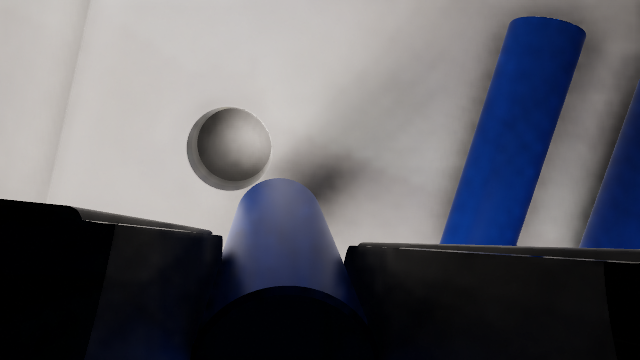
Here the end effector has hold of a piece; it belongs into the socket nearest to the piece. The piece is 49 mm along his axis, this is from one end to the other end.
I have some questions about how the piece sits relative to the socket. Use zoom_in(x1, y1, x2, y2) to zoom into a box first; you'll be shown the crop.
zoom_in(110, 10, 460, 360)
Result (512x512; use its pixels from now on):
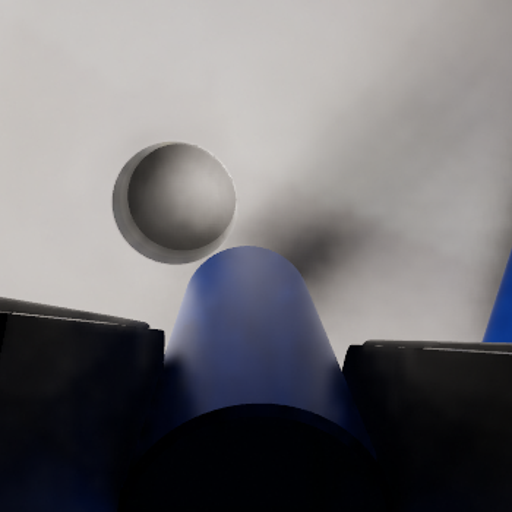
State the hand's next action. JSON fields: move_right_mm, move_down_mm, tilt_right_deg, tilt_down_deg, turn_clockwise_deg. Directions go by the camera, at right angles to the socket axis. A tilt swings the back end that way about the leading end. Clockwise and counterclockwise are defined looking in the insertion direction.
{"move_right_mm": -9.5, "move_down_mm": -12.2, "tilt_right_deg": 0, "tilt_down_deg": -2, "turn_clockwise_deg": 0}
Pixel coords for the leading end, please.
(247, 307)
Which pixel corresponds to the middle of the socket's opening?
(175, 203)
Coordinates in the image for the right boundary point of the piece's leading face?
(309, 305)
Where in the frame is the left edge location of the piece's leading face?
(183, 308)
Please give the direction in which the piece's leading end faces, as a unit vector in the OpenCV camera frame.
[-0.10, -0.18, 0.98]
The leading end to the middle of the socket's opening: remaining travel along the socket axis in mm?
Hard to tell from nearly end-on: roughly 8 to 19 mm. A look from the side would settle it.
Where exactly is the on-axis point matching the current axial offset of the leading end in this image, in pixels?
(167, 210)
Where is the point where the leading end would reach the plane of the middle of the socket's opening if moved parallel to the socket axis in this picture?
(245, 289)
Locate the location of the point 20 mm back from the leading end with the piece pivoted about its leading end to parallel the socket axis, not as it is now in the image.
(250, 353)
